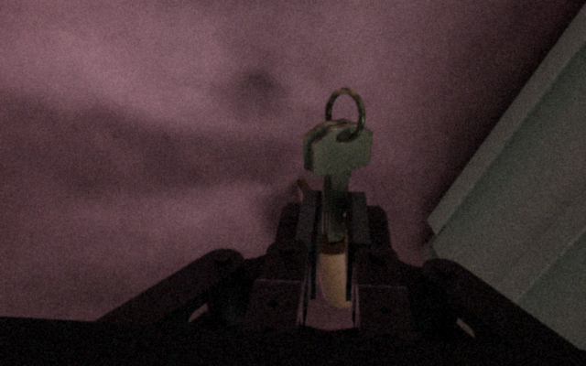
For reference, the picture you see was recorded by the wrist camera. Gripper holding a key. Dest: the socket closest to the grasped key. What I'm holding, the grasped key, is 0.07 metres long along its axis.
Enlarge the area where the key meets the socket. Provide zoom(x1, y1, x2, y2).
zoom(280, 160, 380, 260)
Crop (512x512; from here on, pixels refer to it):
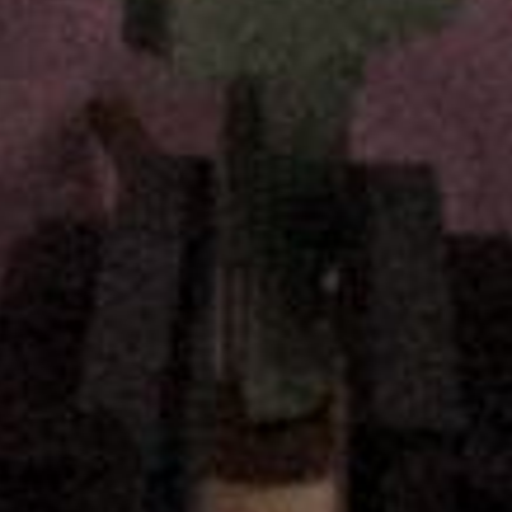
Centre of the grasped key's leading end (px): (267, 392)
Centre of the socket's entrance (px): (279, 394)
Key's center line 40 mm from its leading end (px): (283, 38)
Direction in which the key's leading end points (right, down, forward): [0.03, 0.66, 0.75]
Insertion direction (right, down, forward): [0.17, 0.73, 0.66]
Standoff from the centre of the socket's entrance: 4 mm
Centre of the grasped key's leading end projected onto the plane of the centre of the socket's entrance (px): (273, 427)
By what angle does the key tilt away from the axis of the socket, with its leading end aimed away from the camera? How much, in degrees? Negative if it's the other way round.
7
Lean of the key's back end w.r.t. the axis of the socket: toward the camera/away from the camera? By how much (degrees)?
Toward, 7°
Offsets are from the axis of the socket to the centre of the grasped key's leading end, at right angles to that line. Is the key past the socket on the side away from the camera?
No
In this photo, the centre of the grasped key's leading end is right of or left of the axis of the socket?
Left
